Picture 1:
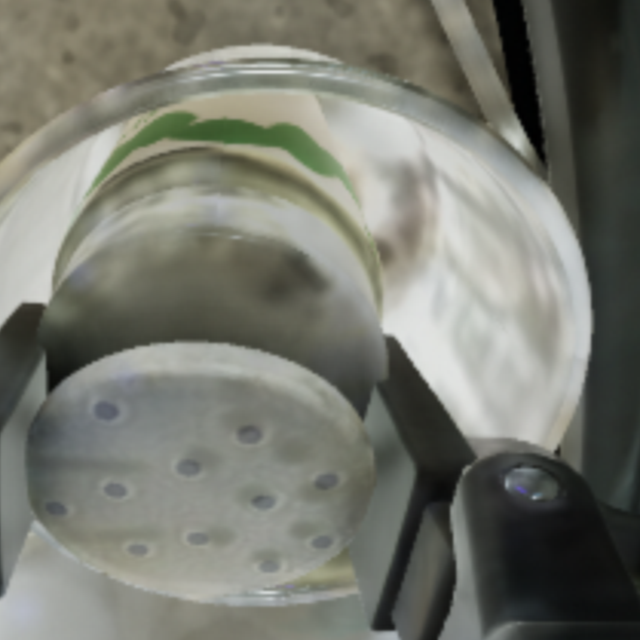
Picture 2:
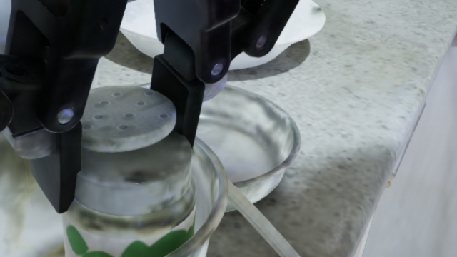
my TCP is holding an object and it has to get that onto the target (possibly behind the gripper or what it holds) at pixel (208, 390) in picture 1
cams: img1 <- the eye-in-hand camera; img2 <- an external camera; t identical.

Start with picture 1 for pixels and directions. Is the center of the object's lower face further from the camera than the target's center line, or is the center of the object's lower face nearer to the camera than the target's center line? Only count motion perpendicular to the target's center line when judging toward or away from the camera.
Further
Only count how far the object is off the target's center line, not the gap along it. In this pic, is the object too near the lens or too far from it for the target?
Too far
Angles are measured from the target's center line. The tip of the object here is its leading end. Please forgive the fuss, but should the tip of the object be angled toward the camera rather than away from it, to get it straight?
No
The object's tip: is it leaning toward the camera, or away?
toward
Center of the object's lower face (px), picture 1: (198, 472)
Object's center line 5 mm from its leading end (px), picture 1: (196, 505)
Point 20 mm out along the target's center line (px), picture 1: (195, 521)
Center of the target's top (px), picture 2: (130, 147)
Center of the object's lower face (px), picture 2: (117, 122)
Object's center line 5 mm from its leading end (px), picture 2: (116, 109)
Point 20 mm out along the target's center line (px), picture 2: (129, 92)
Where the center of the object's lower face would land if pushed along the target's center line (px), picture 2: (117, 136)
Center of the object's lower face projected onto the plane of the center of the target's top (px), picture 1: (201, 442)
